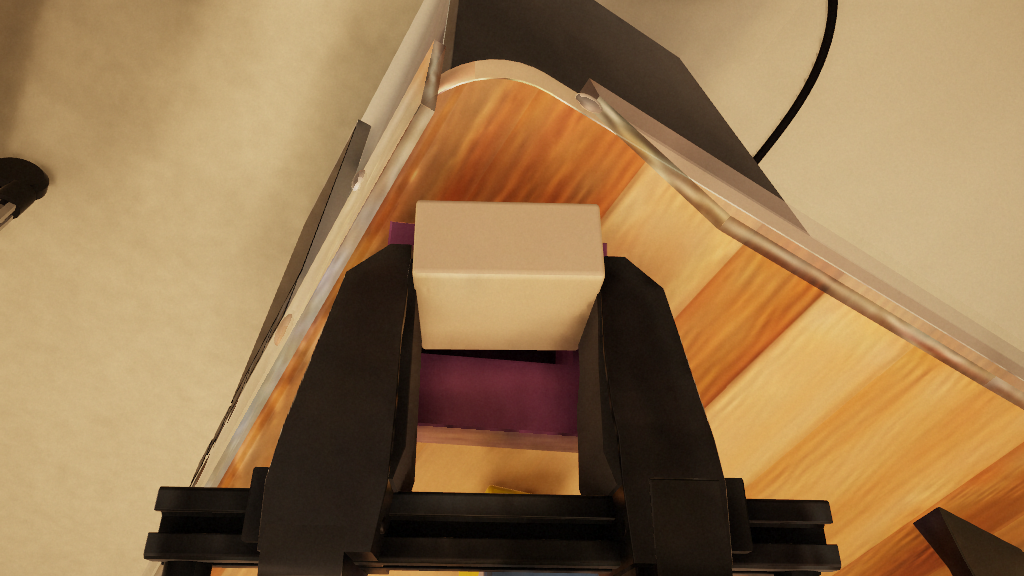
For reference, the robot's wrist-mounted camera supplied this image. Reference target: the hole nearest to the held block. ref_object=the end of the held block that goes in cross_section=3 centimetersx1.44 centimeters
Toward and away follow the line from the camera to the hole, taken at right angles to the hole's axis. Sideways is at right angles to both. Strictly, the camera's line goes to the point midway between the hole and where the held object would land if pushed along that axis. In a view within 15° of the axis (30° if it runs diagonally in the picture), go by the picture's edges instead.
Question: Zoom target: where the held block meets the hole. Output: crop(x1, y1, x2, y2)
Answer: crop(360, 160, 610, 410)
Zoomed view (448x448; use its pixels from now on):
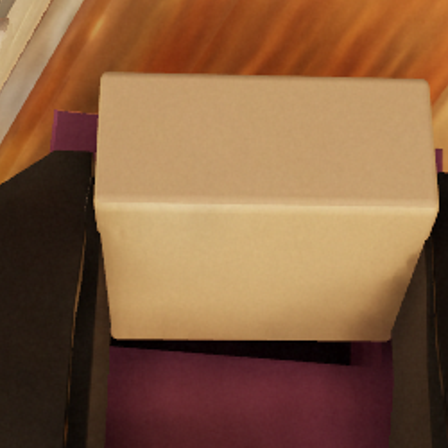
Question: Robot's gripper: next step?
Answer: Swing the held block's rear end 6° right and 5° to the near side, pivoting on its leading end. Roll it 3° clockwise, as seen from its rear end. Then slide it straight in.
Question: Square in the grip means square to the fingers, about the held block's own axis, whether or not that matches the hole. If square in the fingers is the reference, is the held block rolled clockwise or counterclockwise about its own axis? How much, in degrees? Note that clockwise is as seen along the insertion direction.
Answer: Counterclockwise, 1°
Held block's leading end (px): [251, 283]
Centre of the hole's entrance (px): [247, 291]
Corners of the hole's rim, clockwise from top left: [115, 216], [383, 241], [381, 368], [103, 345]
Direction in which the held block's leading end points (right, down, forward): [-0.06, 0.45, 0.89]
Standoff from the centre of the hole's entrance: 2.7 mm
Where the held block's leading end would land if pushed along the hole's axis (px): [248, 290]
